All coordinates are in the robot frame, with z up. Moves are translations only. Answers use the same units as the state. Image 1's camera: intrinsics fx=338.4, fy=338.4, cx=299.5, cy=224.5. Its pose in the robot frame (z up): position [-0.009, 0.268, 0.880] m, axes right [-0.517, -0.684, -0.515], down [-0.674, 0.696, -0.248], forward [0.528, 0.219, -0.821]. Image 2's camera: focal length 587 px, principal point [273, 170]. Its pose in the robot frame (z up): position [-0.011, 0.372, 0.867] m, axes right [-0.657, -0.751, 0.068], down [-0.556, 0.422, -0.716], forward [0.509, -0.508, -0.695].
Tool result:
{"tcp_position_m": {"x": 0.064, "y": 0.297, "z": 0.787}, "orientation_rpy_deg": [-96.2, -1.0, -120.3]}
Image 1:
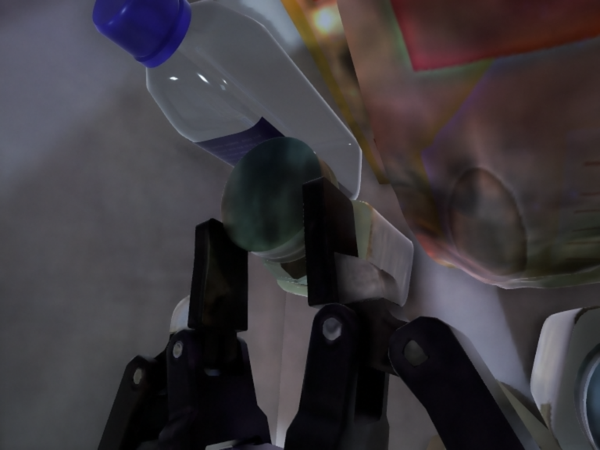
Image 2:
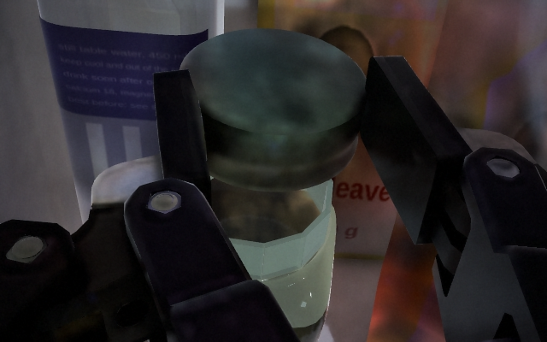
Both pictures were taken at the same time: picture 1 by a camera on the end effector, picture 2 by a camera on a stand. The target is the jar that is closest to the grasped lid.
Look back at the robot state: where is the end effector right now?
{"x": 0.064, "y": 0.297, "z": 0.787}

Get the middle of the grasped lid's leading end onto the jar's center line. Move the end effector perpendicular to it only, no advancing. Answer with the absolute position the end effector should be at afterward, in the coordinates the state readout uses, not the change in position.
{"x": 0.059, "y": 0.305, "z": 0.787}
